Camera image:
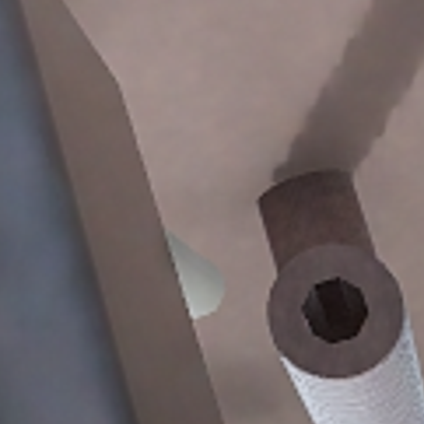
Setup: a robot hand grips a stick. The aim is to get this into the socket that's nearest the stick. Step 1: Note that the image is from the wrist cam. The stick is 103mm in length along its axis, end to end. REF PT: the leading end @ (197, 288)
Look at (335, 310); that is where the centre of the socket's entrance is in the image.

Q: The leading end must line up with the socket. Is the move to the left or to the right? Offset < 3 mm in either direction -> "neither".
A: Right
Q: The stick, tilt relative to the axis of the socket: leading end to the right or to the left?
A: Right
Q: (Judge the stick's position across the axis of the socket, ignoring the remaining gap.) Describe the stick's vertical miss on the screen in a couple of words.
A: Too far up
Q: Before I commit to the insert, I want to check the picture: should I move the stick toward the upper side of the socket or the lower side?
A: Move it toward the lower side in the picture.
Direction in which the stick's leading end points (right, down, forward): [0.28, 0.33, 0.90]
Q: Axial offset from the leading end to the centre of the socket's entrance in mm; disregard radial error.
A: Can't tell exactly when looking along the axis: about 0 to 11 mm. A look from the side would settle it.
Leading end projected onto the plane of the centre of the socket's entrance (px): (207, 305)
